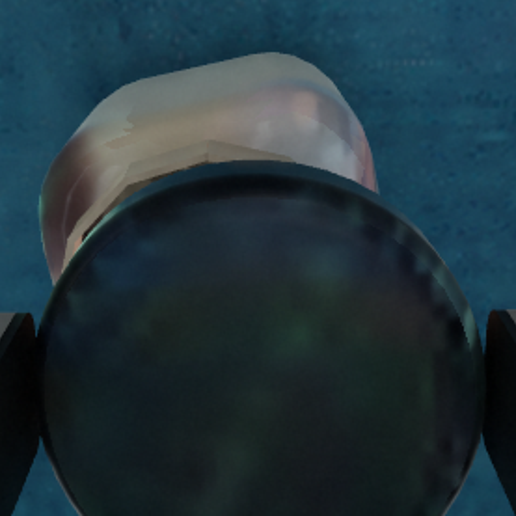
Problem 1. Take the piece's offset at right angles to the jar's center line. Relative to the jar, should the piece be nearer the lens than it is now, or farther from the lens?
Farther
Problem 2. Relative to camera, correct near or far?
Far
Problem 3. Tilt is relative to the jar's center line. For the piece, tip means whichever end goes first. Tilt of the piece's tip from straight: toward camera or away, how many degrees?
Away, 2°
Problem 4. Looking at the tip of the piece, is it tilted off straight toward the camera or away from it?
Away
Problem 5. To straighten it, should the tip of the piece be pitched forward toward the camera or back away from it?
The tip should be pitched forward toward the camera.
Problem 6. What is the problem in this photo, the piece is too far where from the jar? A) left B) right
B
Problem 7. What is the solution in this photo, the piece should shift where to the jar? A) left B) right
A
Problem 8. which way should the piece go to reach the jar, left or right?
left
